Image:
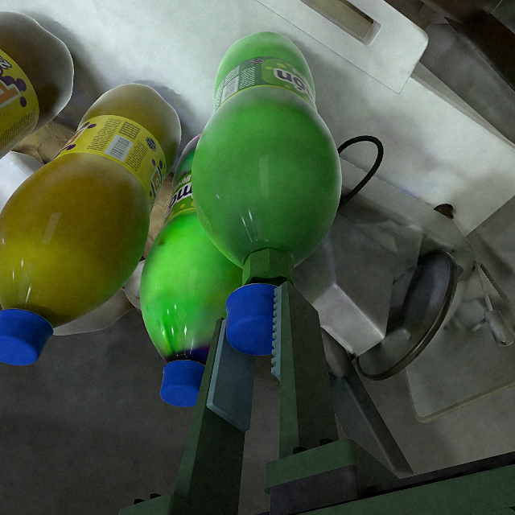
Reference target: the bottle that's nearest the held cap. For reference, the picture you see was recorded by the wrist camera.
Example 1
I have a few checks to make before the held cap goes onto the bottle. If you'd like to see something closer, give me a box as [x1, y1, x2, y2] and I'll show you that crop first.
[210, 250, 320, 360]
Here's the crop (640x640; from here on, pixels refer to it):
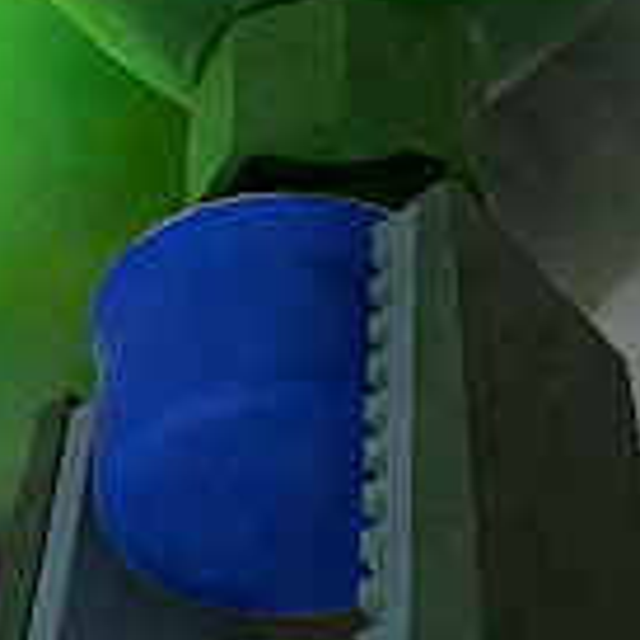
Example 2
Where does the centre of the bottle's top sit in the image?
(341, 228)
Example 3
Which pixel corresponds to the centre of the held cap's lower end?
(285, 325)
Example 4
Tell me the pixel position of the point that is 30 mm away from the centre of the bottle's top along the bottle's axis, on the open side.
(350, 545)
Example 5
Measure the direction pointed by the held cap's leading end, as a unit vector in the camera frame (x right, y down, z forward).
[-0.02, -0.68, 0.73]
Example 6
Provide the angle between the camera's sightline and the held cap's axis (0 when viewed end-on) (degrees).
50°
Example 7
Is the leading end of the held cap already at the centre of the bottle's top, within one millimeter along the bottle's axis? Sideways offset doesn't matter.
No
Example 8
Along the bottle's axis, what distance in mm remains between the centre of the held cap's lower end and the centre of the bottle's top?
4.6 mm
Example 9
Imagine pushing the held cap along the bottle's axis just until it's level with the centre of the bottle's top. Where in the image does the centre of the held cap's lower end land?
(285, 282)
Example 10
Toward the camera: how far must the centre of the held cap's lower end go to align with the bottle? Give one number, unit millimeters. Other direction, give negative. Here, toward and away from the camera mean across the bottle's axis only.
+6.4
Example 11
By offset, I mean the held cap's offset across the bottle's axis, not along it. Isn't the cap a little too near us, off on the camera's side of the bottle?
No
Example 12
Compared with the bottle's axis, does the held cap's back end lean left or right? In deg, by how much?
Right, 1°
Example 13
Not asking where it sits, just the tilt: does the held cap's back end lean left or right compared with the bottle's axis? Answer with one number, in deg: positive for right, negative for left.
+1
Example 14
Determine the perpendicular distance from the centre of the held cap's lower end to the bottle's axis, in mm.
8.0 mm
